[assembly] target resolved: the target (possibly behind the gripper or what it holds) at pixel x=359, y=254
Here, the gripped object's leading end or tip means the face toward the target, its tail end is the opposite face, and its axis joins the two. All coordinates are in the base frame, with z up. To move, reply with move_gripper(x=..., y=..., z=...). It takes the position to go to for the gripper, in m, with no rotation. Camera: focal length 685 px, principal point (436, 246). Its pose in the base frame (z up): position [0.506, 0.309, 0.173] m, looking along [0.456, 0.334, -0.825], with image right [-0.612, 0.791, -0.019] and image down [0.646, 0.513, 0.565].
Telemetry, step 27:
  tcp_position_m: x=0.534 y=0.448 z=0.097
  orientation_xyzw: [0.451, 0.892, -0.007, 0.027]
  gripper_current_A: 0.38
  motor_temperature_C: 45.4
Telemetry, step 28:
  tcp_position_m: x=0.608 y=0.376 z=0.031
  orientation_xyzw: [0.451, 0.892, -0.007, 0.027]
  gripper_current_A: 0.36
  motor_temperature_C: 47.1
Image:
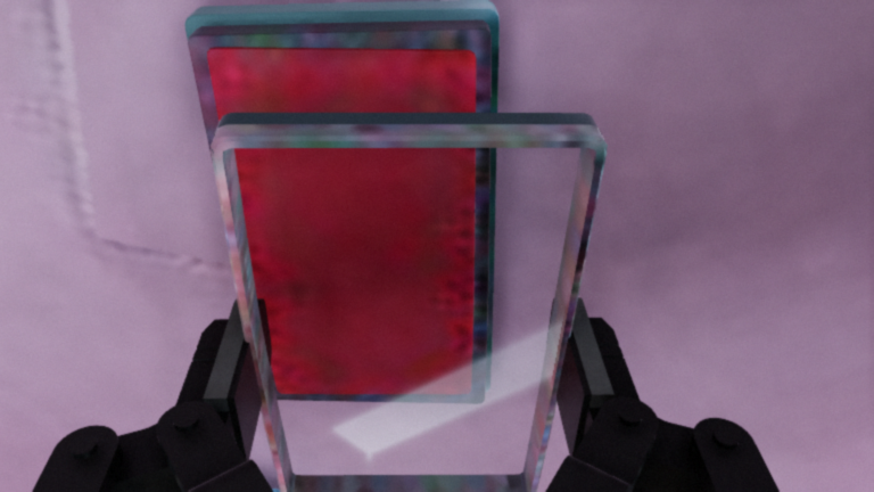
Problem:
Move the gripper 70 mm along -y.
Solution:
move_gripper(x=0.608, y=0.306, z=0.031)
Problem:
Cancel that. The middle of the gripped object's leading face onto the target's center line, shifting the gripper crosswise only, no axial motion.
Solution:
move_gripper(x=0.609, y=0.359, z=0.031)
